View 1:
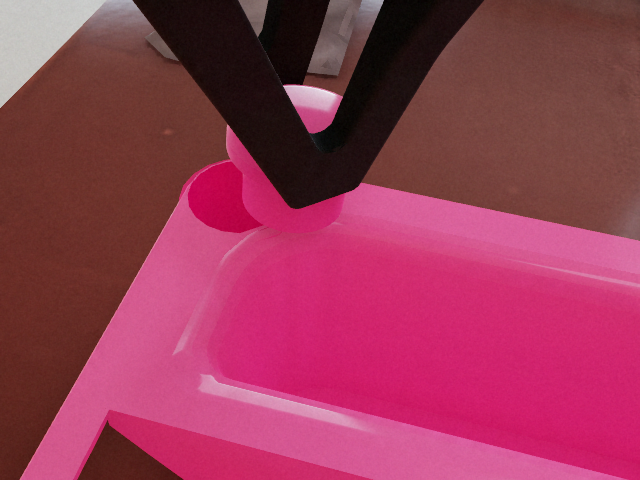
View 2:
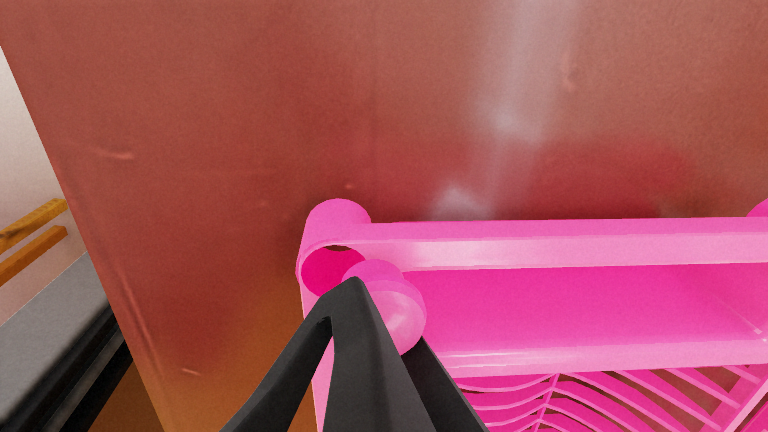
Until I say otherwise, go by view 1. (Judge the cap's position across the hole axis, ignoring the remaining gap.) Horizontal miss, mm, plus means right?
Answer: 11.5 mm
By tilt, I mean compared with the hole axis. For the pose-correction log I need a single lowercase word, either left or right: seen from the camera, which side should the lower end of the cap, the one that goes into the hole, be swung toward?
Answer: right
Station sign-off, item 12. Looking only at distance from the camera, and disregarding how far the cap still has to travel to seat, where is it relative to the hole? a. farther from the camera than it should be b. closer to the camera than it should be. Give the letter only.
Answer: b
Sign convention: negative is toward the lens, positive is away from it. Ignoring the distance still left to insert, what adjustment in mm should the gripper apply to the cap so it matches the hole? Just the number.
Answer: 5.9
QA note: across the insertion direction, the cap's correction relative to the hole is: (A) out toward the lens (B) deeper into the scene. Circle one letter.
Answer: B
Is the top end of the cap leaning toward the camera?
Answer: No
